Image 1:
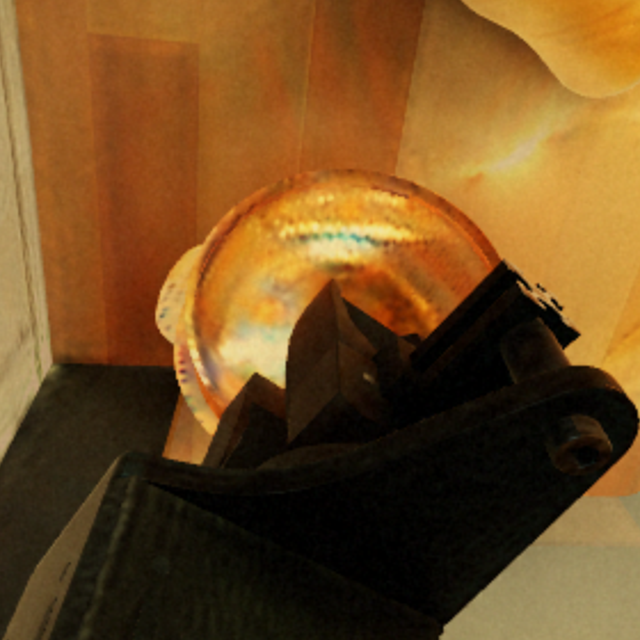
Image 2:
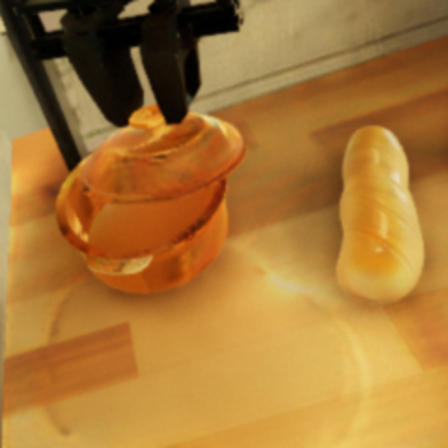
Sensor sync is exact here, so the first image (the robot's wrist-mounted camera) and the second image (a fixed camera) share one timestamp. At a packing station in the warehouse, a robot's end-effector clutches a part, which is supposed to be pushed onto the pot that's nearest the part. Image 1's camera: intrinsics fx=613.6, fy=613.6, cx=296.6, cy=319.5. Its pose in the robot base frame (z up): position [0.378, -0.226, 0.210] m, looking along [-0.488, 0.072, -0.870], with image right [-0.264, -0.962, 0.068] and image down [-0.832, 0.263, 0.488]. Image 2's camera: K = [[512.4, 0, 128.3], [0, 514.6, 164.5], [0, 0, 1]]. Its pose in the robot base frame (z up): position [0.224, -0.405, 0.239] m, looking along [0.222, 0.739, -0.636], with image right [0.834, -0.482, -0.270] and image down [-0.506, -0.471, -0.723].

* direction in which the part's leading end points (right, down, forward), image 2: [0.26, 0.86, 0.44]
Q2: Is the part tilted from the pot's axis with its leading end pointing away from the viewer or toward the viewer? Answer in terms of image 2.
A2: toward
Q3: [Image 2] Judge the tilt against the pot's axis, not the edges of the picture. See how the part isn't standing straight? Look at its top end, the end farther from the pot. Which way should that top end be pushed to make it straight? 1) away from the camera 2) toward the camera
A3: 2
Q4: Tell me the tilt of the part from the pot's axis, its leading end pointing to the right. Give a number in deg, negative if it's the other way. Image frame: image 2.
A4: -3
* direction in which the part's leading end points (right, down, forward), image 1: [0.17, -0.42, 0.89]
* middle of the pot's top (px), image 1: [333, 357]
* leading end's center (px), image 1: [344, 334]
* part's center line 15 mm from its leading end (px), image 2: [154, 130]
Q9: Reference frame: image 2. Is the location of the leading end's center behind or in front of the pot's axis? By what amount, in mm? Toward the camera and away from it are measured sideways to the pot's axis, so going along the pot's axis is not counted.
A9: 0.3 mm behind
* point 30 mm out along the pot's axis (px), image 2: [122, 143]
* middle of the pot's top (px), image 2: [138, 187]
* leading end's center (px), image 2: [161, 158]
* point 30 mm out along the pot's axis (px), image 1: [347, 424]
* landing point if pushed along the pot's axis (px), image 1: [337, 309]
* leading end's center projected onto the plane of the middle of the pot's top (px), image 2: [167, 177]
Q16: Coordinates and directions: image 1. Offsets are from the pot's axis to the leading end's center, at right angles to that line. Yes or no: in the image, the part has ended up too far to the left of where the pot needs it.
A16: No
